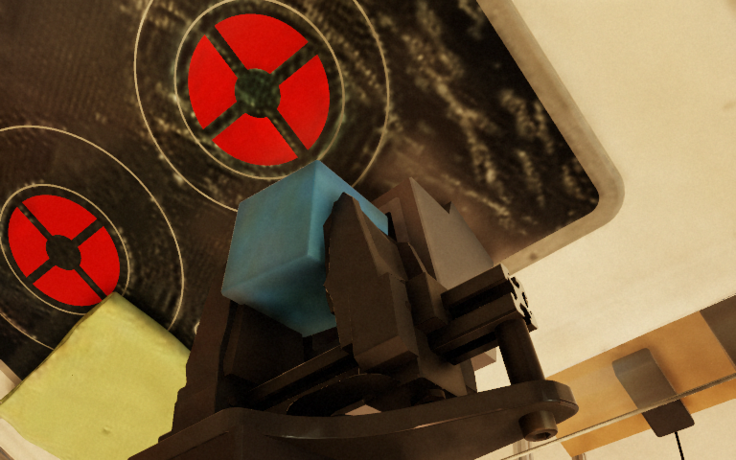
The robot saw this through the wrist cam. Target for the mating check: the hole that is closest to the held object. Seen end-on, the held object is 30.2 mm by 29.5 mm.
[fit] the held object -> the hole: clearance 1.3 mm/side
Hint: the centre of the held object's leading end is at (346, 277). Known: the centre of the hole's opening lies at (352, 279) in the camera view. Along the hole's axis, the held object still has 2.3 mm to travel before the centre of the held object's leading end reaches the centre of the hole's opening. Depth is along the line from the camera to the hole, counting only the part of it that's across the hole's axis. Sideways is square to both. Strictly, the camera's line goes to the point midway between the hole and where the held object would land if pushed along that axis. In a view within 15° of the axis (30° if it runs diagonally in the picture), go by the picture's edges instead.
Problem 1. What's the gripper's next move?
Roll the held object 10° counterclockwise, as seen from its rear end. Then slide it straight in.
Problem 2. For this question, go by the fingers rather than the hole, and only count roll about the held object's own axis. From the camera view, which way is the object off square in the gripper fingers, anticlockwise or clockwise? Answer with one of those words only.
clockwise
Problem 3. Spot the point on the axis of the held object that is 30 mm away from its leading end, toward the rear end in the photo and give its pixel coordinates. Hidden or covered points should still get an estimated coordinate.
(270, 226)
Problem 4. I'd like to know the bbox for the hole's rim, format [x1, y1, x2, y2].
[306, 210, 410, 352]
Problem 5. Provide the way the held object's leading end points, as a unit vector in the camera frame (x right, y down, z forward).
[0.61, 0.48, 0.63]
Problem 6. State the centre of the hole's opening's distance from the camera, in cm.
15.7 cm
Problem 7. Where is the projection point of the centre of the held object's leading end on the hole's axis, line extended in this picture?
(347, 275)
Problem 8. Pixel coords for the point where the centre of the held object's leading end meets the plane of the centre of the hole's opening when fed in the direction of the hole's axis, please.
(352, 281)
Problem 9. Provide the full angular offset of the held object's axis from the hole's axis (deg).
0°
